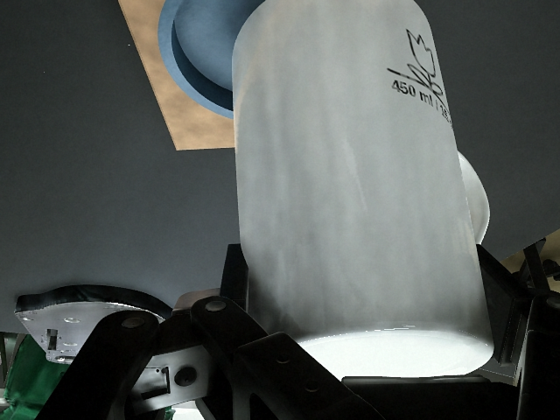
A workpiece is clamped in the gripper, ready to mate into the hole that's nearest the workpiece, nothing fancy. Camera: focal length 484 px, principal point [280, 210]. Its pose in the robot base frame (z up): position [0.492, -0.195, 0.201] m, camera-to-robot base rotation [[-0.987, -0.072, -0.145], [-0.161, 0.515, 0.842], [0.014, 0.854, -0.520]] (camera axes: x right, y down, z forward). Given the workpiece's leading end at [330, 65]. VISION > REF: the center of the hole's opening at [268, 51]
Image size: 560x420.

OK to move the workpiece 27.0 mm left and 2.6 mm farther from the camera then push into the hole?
Yes. It's already straight, so go ahead.

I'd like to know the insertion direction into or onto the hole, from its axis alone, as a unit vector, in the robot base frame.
[0.00, 0.00, -1.00]

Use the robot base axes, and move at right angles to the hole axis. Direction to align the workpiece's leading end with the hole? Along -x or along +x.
+x

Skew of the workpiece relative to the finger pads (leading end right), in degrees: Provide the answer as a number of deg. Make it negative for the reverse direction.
0

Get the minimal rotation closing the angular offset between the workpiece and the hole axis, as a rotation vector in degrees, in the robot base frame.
[-1, 1, 0]

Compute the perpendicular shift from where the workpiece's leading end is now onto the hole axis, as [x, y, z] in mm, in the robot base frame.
[25.7, 8.9, 0.0]
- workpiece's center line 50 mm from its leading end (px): [342, 156]
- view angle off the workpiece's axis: 41°
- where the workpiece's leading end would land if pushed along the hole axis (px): [328, 42]
